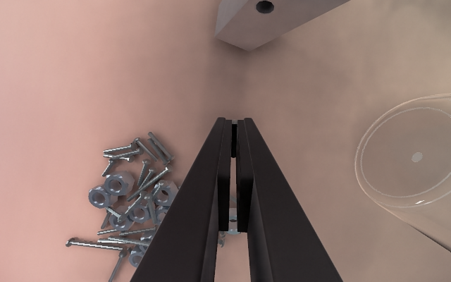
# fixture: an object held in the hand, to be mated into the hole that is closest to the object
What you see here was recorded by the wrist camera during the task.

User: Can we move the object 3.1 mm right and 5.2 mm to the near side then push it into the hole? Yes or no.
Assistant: No. Swing the object's rear end 9 degrees left and 11 degrees to the near side, pivoting on its leading end. Then make that move, and guide it straight in.
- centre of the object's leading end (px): (234, 119)
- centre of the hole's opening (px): (264, 7)
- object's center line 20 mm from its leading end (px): (233, 156)
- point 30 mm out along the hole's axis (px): (247, 90)
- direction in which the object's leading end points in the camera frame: [0.01, -0.92, -0.39]
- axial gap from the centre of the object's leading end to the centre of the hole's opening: 43.3 mm
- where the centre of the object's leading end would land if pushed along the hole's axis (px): (255, 15)
